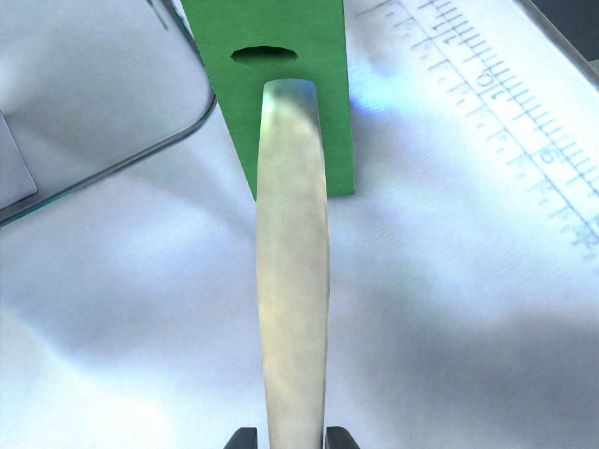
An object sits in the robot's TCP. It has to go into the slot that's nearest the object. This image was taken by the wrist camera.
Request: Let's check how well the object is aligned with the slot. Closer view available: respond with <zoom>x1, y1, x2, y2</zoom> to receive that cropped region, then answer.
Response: <zoom>140, 0, 450, 310</zoom>
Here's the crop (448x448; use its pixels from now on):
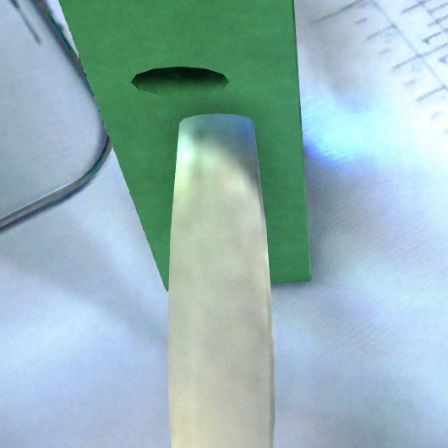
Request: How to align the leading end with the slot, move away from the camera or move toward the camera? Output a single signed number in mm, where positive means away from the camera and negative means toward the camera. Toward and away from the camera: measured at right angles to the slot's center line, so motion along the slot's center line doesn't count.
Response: +1.9
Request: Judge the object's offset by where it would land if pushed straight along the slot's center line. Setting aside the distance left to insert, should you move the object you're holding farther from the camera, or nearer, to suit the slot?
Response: Farther
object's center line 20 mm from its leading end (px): (218, 253)
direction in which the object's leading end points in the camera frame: [-0.02, -0.91, 0.41]
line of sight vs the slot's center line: 52°
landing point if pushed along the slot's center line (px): (215, 72)
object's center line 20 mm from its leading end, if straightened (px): (219, 252)
